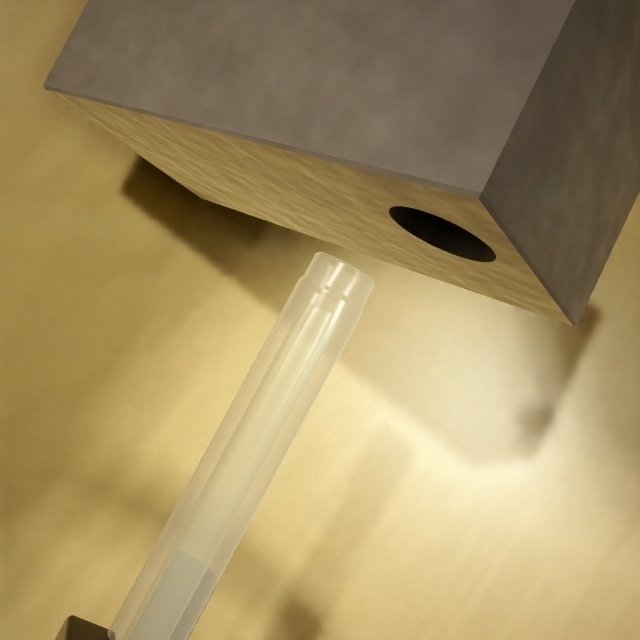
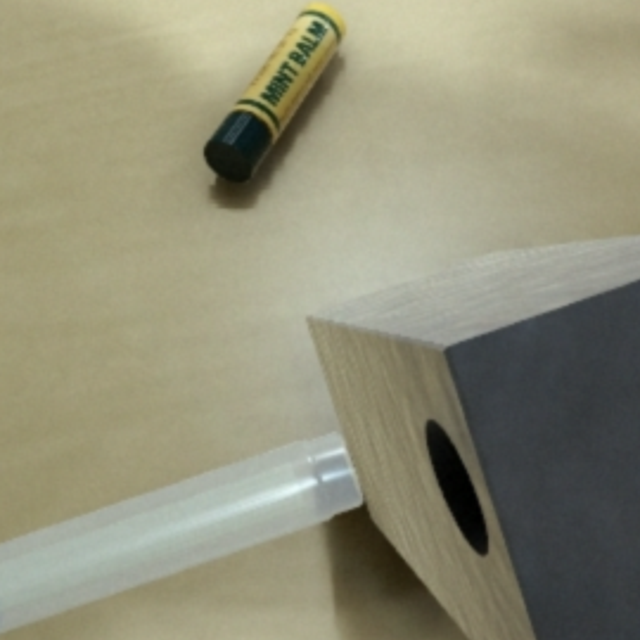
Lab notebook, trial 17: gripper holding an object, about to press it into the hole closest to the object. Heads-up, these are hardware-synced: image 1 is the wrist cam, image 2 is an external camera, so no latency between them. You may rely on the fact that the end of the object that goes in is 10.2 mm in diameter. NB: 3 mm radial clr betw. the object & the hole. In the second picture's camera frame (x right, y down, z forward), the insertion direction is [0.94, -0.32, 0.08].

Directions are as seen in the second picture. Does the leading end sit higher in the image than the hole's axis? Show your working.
Leading end at [351, 467], hole at [455, 486]
Gap along the axis ≈ 9.5 mm
Pushed straight in, it lands at [421, 442]
Its miss has a component of 53.0 px toward the top of the picture
Scale that way ≈ 8.56 px/mm
Offset = 53.0 / 8.56 = 6.2 mm
So: yes

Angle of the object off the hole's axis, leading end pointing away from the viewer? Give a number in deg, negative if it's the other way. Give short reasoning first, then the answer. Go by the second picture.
Leading end at [351, 467]
30 mm back along its center line: [122, 546]
If it were straight, that would be at [121, 549]
The difference has a component of 1.7 px away from the viewer
At about 1.36 px/mm, that's 1.7 / 1.36 = 1.2 mm
Its back end leans asin(1.2 / 30) = 2° that way, so its leading end points toward the viewer
So: -2

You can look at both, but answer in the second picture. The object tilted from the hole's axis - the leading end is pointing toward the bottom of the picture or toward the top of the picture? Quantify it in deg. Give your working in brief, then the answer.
Leading end at [351, 467]
30 mm back along its center line: [122, 546]
If it were straight, that would be at [121, 549]
The difference has a component of 2.8 px toward the top of the picture
At about 8.32 px/mm, that's 2.8 / 8.32 = 0.3 mm
Its back end leans asin(0.3 / 30) = 1° that way, so its leading end points toward the bottom of the picture
So: down, 1 deg

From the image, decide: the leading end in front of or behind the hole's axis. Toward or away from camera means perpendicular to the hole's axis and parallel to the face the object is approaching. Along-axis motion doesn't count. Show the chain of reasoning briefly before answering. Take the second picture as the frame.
The second picture: leading end at [351, 467], hole at [455, 486]
The first picture: leading end at [346, 267], hole at [441, 235]
Let g be the gap along the axis, d the offset away from the second picture's camera, and s the offset downward in the second picture
s ≈ -6.2 mm
In the second picture it looks 11.1 mm out along the axis: 0.97 g + 0.22 d + 0.01 s = 11.1
In the first picture it looks -10.1 mm across the axis (right is positive): -0.67 d + 0.74 s = -10.1
Solving: g = 9.6 mm, d = 8.2 mm
So: behind
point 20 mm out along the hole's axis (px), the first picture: [378, 364]
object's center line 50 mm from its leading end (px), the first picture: [176, 580]
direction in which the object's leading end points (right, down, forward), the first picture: [0.47, -0.88, 0.04]
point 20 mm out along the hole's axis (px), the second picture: [290, 546]
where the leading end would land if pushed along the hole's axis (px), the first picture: [375, 208]

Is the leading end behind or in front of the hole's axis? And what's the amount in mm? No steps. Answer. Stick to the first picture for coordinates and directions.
behind, 2.5 mm

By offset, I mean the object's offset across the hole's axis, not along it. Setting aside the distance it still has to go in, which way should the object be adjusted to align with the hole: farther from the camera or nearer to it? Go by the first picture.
Nearer
